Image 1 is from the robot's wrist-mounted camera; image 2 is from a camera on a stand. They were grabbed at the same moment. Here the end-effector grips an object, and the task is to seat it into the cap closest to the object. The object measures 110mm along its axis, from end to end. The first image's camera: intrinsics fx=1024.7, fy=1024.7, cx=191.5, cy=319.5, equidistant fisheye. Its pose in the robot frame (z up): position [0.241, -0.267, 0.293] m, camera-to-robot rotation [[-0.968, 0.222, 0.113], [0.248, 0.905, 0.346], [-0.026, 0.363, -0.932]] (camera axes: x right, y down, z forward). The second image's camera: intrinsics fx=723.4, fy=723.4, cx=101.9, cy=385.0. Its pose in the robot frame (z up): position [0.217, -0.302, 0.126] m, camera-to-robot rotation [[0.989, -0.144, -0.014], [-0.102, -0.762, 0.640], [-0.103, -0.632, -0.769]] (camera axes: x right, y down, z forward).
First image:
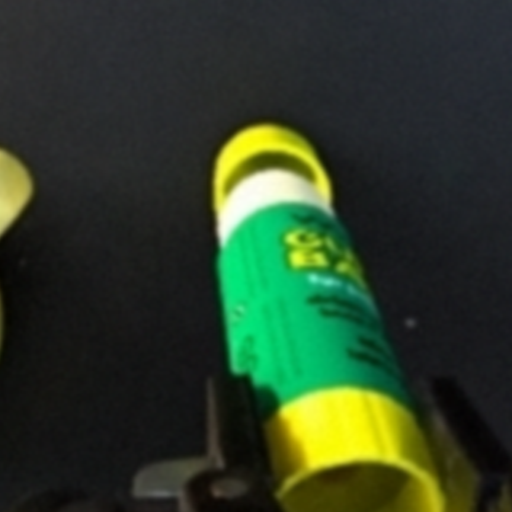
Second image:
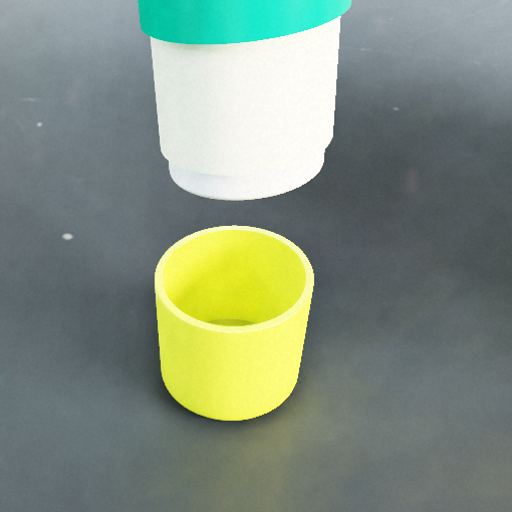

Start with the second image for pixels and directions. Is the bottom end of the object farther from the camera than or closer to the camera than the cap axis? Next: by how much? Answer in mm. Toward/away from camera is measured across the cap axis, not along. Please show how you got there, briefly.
The second image: leading end at [245, 166], cap at [233, 275]
The first image: leading end at [274, 217], cap at [272, 200]
Let g be the gap along the axis, d the offset away from the second image's camera, and s the offset to the right in the second image
s ≈ 1.1 mm
In the second image it looks 17.7 mm out along the axis: 0.74 g + 0.67 d = 17.7
In the first image it looks 4.0 mm out along the axis: 0.26 g + 0.94 d - 0.21 s = 4.0
Solving: g = 26.5 mm, d = -2.8 mm
So: Closer, 2.8 mm

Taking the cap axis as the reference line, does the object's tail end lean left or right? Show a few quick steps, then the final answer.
Leading end at [245, 166]
20 mm back along its center line: [243, 37]
If it were straight, that would be at [251, 46]
The difference has a component of 9.2 px left
At about 7.01 px/mm, that's 9.2 / 7.01 = 1.3 mm
Its tail end leans asin(1.3 / 20) = 4° that way, so its leading end points right
So: Left

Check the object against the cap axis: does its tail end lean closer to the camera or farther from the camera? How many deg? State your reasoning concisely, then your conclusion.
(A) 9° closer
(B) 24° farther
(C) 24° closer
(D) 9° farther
If it were straight, the object would be seen about 56° from end-on
It's seen about 65° from end-on
Its tail end leans 65 - 56 = 9° farther from the camera, so its leading end points closer to the camera
So: D

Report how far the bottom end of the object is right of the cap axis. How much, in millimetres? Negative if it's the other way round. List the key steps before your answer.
Leading end at [245, 166], cap at [233, 275]
Gap along the axis ≈ 26.3 mm
Pushed straight in, it lands at [238, 284]
Its miss has a component of 5.7 px right
Scale that way ≈ 5.24 px/mm
Offset = 5.7 / 5.24 = 1.1 mm
So: 1.1
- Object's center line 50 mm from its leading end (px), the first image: [301, 324]
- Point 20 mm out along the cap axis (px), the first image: [276, 220]
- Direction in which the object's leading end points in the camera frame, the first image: [-0.04, -0.51, 0.86]
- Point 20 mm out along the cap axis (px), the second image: [237, 189]
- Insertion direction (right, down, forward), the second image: [0.10, 0.63, 0.77]
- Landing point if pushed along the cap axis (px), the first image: [269, 190]

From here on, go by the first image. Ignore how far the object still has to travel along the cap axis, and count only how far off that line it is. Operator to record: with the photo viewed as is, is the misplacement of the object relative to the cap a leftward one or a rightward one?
Leftward

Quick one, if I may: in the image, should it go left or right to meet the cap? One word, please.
right
